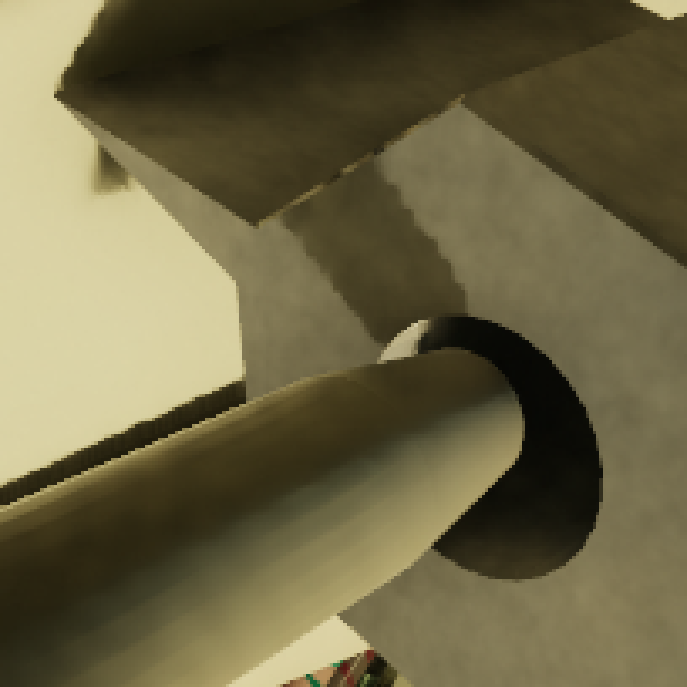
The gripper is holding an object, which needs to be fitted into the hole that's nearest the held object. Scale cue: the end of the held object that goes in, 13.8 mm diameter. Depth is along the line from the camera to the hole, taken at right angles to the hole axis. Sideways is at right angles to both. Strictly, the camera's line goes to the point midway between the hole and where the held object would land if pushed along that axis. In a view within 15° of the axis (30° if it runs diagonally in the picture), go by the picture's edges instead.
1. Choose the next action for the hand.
Shift the object 2 mm toward the bottom of the picture and 2 mm to the far side. Then slide it straight in.
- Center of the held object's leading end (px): [468, 412]
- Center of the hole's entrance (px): [479, 448]
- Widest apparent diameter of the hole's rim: 284 px
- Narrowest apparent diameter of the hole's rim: 212 px
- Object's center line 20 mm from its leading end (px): [256, 525]
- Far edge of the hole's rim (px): [389, 498]
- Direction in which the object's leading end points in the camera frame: [0.70, -0.26, 0.66]
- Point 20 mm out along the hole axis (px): [277, 565]
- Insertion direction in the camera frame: [0.69, -0.26, 0.67]
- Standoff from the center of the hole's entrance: 2 mm
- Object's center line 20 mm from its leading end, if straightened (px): [261, 526]
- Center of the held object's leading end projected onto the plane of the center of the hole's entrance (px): [485, 402]
